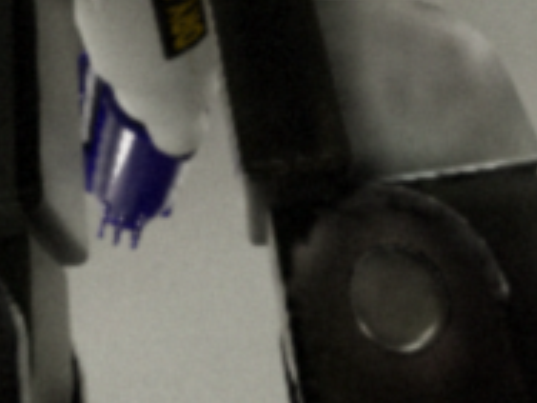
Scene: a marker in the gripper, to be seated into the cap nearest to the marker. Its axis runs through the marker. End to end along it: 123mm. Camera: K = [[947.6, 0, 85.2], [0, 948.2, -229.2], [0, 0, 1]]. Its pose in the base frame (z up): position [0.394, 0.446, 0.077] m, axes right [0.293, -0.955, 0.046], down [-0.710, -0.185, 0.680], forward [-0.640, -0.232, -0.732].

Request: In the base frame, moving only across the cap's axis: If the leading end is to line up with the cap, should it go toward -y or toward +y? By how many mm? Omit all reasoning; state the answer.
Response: 0.8 mm +y
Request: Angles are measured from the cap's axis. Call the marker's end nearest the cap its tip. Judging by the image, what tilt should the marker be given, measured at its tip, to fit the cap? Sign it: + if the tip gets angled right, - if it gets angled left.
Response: -15°
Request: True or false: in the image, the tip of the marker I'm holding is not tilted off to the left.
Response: True
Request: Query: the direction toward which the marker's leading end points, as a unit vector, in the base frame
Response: [-0.89, -0.46, 0.03]
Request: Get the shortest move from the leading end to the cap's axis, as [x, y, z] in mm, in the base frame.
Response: [-0.2, 0.8, -13.9]
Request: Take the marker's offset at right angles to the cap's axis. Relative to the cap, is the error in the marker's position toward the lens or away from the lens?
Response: Toward the lens
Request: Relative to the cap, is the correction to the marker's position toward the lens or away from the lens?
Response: Away from the lens
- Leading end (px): (184, 155)
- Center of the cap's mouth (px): (157, 88)
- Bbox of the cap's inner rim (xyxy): [112, 48, 202, 132]
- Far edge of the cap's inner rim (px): (170, 51)
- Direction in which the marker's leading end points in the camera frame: [0.18, 0.73, 0.65]
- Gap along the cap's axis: 8.4 mm
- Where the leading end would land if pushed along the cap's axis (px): (174, 184)
